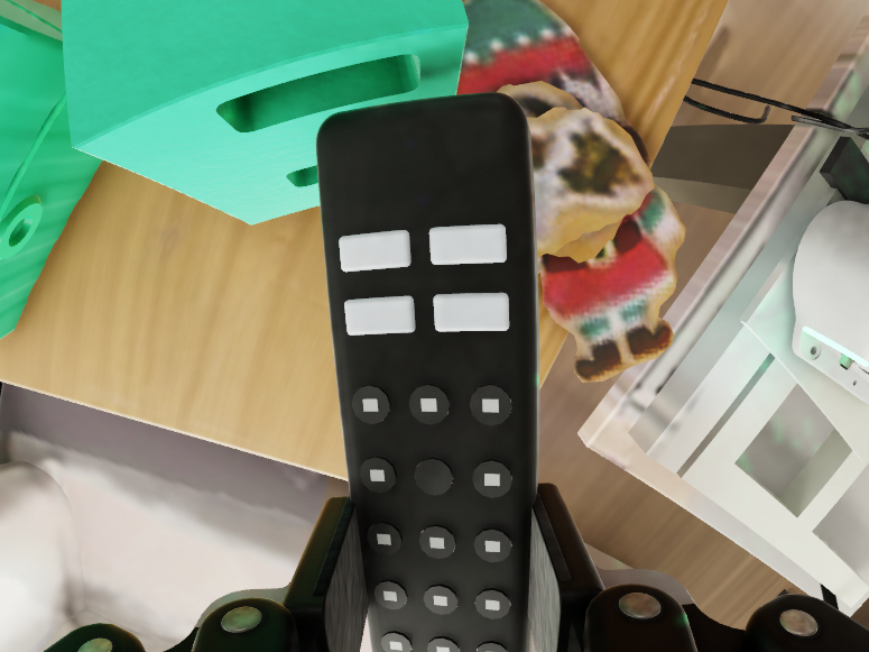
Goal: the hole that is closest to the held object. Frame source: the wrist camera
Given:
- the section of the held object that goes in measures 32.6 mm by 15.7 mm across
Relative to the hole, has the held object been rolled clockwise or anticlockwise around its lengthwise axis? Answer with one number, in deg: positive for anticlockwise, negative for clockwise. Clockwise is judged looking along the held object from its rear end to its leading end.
15
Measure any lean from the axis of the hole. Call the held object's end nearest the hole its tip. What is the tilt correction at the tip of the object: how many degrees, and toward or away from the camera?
5° away from the camera
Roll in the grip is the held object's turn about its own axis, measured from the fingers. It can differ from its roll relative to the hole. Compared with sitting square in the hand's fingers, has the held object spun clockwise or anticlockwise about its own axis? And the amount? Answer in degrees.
12° anticlockwise
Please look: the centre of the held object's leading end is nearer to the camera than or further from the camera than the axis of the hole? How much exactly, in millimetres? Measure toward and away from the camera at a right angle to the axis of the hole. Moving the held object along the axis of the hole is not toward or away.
3.1 mm nearer
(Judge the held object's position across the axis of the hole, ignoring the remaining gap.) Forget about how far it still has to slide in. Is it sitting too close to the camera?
Yes
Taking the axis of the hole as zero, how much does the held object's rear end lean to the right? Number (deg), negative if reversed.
-8
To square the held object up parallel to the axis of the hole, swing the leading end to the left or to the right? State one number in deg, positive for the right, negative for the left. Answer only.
-8
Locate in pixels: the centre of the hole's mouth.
(321, 93)
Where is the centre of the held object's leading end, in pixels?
(423, 107)
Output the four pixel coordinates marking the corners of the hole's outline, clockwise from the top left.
(210, 107), (419, 51), (420, 90), (241, 135)
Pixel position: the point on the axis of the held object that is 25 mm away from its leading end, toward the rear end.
(432, 255)
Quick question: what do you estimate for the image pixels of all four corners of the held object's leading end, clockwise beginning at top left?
(316, 111), (513, 85), (521, 111), (351, 129)
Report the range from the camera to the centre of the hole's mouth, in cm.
10.0 cm
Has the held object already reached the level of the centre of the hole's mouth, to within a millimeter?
no
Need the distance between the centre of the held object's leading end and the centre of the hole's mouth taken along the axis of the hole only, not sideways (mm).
8.0
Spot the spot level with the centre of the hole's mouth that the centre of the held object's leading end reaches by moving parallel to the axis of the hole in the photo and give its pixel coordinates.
(412, 66)
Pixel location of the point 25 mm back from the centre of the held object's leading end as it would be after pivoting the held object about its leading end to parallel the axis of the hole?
(456, 251)
